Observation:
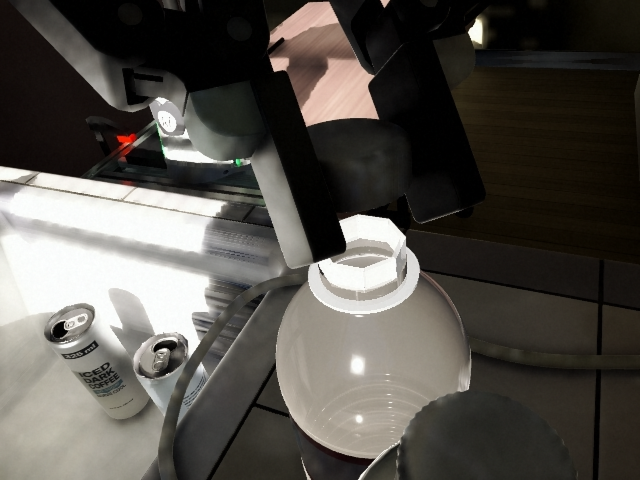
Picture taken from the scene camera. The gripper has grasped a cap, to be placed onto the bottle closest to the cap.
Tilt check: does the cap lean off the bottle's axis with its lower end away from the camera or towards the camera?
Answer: towards

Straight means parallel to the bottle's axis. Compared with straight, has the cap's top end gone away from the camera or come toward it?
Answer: Away

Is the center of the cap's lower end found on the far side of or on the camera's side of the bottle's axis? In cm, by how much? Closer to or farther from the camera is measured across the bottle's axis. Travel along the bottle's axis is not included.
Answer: 0.58 cm to the camera's side

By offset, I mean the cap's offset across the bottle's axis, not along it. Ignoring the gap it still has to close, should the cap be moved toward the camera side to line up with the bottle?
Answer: No

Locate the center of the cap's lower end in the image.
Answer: (348, 183)

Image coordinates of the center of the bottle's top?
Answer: (360, 241)

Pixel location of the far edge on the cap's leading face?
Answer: (345, 158)

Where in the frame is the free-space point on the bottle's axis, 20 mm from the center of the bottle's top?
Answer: (353, 179)

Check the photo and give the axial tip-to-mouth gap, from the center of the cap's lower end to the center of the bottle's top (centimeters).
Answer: 2.27

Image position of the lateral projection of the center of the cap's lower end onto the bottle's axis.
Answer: (353, 169)

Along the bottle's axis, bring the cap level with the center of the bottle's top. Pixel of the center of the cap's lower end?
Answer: (356, 255)
